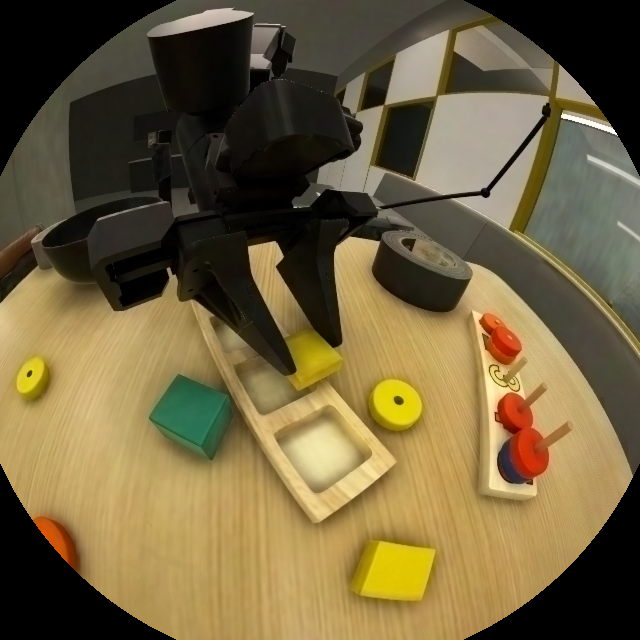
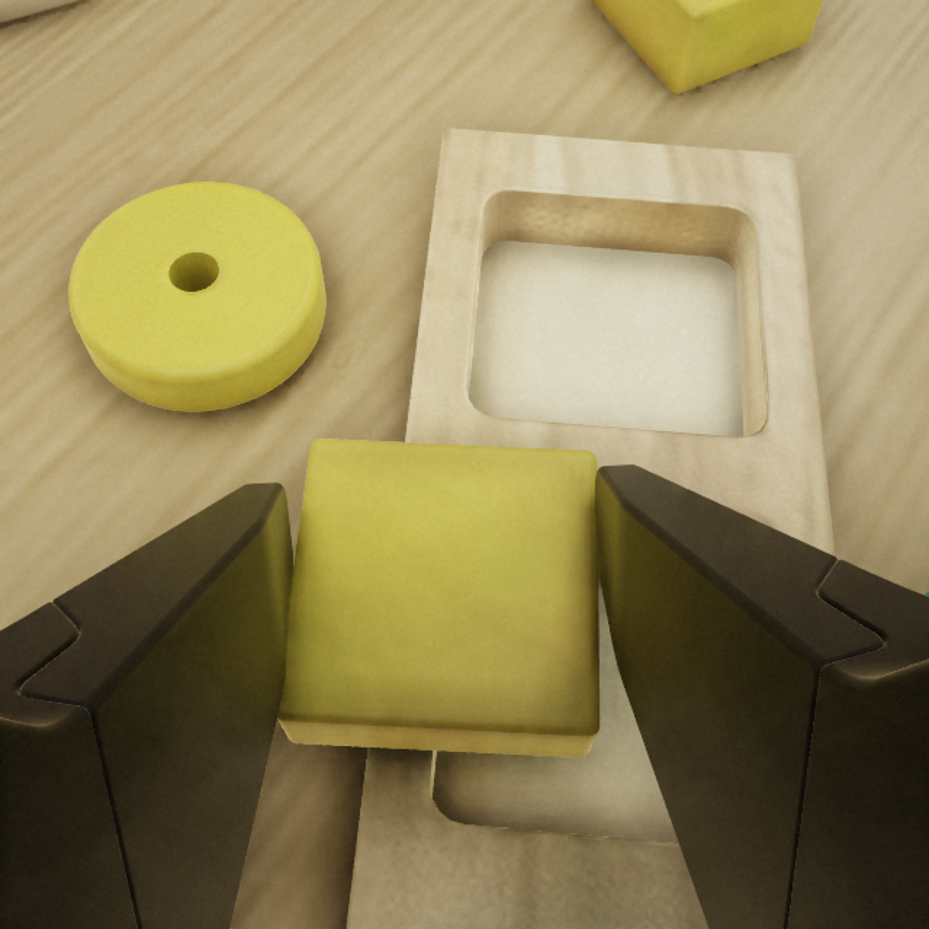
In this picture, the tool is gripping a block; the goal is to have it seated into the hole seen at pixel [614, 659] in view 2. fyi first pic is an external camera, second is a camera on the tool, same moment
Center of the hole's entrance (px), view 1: [274, 377]
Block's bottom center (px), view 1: [304, 362]
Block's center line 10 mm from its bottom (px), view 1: [306, 351]
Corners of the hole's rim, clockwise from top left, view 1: [232, 365], [286, 345], [320, 388], [260, 417]
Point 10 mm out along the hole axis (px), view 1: [275, 367]
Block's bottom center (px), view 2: [446, 610]
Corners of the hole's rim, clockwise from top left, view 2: [456, 492], [777, 518], [799, 854], [425, 821]
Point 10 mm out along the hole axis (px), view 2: [627, 629]
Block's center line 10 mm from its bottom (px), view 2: [445, 576]
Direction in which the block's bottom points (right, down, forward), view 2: [0.00, 0.48, 0.88]
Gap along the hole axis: 5.8 mm
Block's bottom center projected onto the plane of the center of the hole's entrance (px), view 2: [446, 628]
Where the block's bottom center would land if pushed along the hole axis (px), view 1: [303, 368]
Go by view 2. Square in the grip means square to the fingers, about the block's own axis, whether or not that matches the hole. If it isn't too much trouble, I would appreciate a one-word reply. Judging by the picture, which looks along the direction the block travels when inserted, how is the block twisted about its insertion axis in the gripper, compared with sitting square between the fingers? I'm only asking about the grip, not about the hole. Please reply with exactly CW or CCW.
CW
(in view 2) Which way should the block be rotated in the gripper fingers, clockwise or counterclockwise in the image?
Counterclockwise
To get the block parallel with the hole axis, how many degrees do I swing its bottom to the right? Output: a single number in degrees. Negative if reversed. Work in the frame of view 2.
-0.7
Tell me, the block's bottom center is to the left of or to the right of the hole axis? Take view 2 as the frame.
Left
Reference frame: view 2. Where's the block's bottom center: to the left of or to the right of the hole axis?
Left
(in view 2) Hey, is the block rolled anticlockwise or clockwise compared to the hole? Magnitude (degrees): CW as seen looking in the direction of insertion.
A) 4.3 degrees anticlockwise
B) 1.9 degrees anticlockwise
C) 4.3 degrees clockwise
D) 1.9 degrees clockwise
B
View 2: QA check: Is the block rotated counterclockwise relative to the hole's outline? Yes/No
Yes
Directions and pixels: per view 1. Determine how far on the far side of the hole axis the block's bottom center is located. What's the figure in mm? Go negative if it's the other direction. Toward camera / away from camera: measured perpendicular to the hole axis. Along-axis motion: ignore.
10.3
